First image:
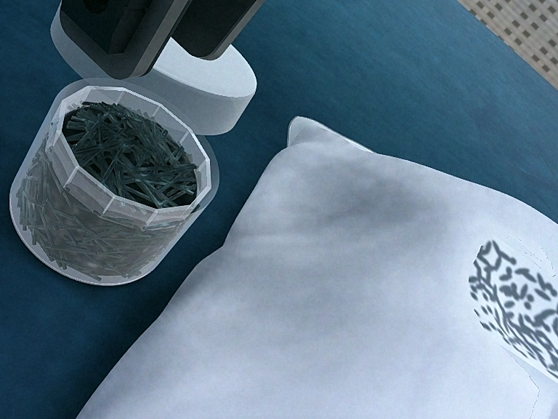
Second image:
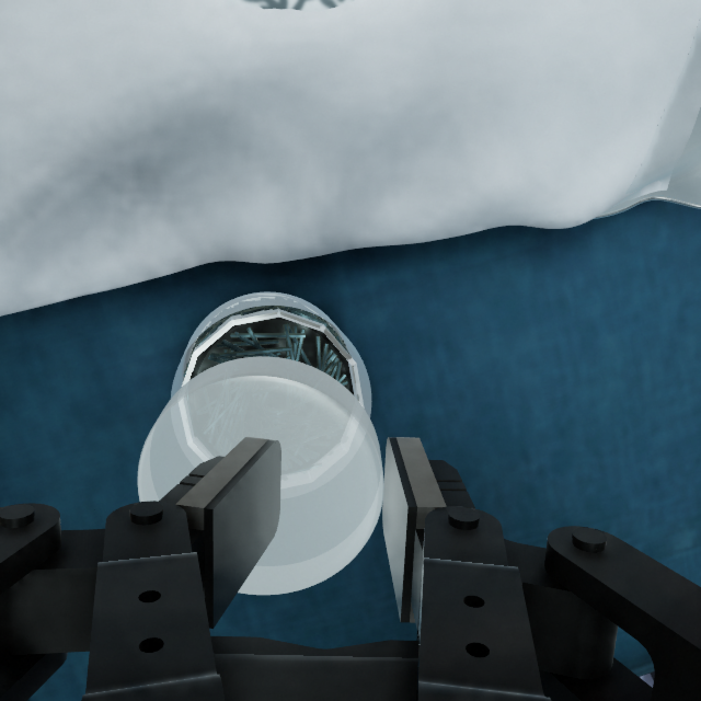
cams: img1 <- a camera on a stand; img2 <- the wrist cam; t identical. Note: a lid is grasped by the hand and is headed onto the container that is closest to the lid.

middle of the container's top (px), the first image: [139, 146]
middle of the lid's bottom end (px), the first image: [150, 71]
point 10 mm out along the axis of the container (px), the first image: [155, 122]
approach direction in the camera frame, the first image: [-0.57, 0.59, 0.57]
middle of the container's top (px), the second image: [272, 403]
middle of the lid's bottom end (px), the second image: [266, 466]
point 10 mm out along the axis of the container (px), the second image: [274, 414]
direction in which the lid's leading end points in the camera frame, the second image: [-0.02, -0.30, 0.96]
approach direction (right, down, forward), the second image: [-0.15, -0.18, 0.97]
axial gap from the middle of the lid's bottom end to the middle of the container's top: 19.0 mm
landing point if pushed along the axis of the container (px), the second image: [263, 442]
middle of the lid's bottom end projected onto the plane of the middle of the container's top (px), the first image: [121, 118]
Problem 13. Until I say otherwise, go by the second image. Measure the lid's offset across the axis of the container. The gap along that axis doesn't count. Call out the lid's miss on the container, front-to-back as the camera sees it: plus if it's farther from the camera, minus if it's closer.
+9.8 mm
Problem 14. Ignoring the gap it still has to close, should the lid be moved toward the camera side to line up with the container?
Yes
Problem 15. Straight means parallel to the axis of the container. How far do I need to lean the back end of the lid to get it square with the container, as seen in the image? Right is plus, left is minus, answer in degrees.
8°
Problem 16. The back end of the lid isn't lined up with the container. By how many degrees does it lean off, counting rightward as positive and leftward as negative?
-8°
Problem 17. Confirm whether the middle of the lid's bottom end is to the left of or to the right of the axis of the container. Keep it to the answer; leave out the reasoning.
left
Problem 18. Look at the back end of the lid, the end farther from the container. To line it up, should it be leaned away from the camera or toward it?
Toward it
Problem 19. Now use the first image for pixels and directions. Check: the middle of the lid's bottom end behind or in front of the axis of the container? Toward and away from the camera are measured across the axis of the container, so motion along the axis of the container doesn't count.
behind
